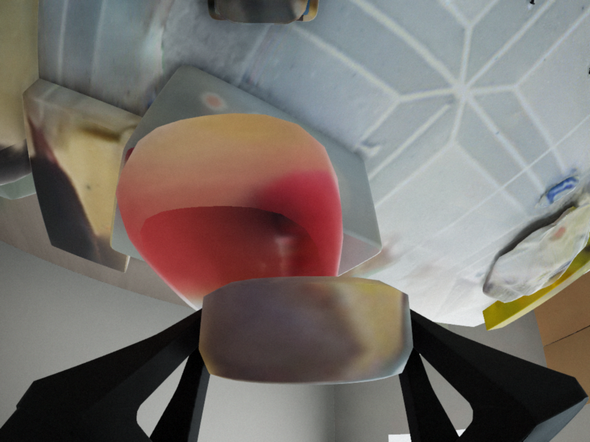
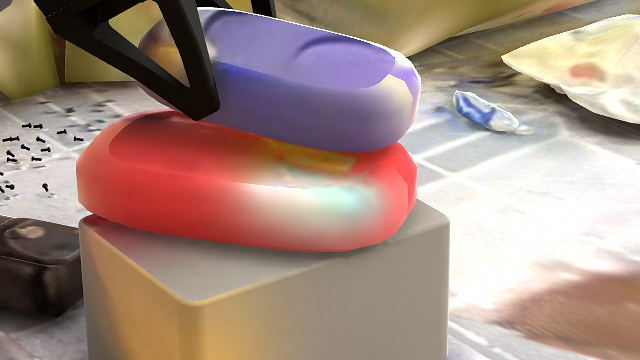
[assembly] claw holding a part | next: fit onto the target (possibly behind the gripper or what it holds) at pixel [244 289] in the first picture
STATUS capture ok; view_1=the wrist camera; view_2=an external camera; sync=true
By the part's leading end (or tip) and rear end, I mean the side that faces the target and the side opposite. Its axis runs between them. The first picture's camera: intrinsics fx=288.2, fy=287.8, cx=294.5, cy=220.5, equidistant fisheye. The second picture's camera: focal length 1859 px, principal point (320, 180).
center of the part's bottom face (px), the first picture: (303, 315)
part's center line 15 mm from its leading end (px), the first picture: (303, 347)
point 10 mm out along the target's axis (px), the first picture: (242, 310)
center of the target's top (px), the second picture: (243, 147)
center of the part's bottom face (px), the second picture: (273, 104)
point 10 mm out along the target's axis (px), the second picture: (242, 127)
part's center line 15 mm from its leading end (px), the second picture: (276, 74)
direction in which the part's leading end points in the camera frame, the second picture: [-0.10, 0.88, 0.47]
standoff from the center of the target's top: 11 mm
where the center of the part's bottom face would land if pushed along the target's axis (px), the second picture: (273, 125)
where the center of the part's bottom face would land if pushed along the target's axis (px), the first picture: (303, 293)
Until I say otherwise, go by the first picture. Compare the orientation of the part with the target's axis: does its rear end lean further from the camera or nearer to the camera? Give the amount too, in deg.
7 degrees further
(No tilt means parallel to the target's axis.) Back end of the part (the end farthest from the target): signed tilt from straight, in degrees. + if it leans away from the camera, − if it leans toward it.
7°
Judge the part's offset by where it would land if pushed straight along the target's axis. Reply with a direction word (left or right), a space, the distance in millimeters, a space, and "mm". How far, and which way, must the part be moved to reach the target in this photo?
left 28 mm
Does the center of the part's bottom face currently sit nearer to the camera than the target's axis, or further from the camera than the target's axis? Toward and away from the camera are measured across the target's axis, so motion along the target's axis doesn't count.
further
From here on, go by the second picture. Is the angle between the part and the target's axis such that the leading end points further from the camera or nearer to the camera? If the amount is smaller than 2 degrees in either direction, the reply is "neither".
further
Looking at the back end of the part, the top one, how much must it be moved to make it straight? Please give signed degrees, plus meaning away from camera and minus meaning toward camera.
+3°
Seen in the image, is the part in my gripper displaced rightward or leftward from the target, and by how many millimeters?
Rightward, 14 mm
